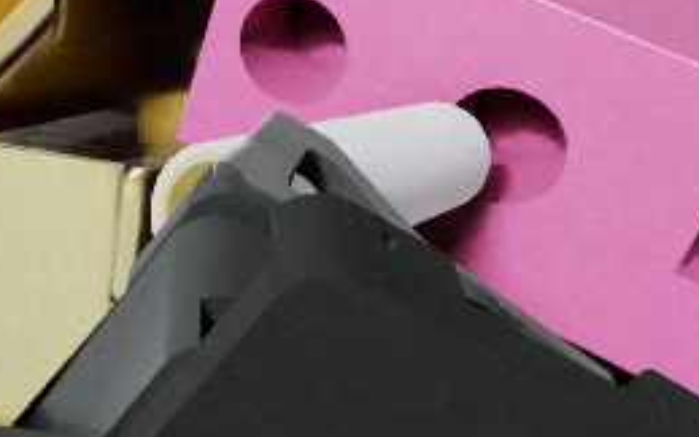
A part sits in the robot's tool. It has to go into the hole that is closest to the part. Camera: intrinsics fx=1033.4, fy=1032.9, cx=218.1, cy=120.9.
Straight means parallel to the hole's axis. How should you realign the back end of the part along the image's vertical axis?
Tilt it down

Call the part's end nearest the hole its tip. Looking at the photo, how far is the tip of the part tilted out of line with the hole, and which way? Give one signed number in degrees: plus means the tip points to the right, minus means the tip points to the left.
7°

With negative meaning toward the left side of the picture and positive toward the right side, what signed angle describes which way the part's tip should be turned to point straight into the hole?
-7°

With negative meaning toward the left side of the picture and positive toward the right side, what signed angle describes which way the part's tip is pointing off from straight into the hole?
+7°

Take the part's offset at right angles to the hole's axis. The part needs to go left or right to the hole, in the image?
Right

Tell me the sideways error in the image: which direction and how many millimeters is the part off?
Left, 14.7 mm

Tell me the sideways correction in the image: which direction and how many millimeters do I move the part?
Right, 14.7 mm
